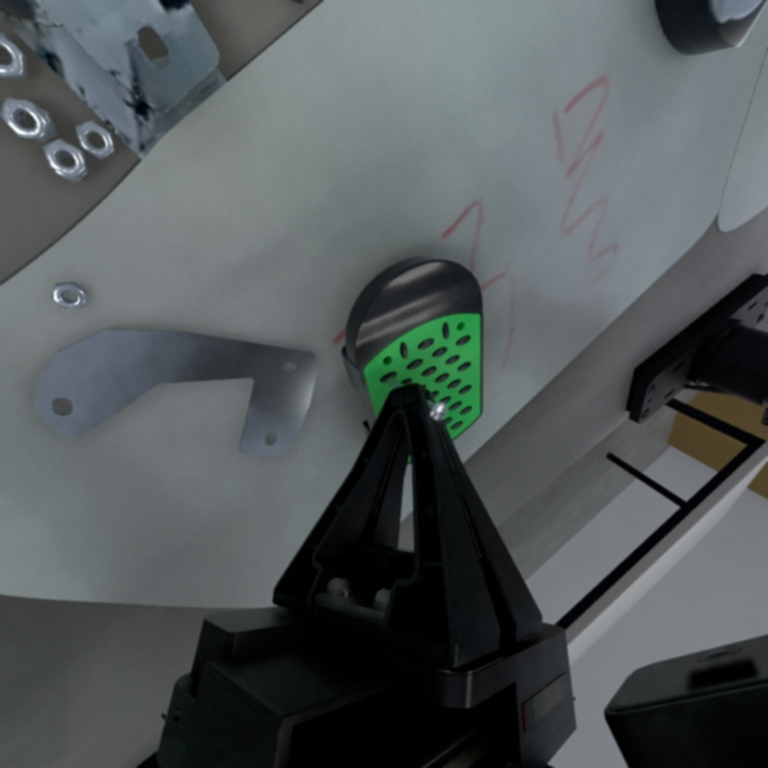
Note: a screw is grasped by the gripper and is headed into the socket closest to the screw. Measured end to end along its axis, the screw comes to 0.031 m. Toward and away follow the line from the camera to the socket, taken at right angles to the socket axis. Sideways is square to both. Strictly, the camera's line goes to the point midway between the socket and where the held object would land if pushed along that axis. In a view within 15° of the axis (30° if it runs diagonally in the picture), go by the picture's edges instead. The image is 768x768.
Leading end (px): (390,381)
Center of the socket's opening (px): (387,361)
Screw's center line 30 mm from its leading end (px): (439,412)
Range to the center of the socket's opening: 14.2 cm
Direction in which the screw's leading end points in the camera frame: [-0.55, -0.37, 0.74]
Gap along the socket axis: 4.5 mm
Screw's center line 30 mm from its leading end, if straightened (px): (432,421)
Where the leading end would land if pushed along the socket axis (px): (385,376)

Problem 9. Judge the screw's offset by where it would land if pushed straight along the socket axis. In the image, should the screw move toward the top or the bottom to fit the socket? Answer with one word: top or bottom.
top

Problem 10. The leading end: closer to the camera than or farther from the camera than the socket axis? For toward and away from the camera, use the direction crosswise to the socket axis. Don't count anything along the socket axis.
Farther

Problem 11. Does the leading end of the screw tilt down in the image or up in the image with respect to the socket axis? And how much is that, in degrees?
Down, 7.4°
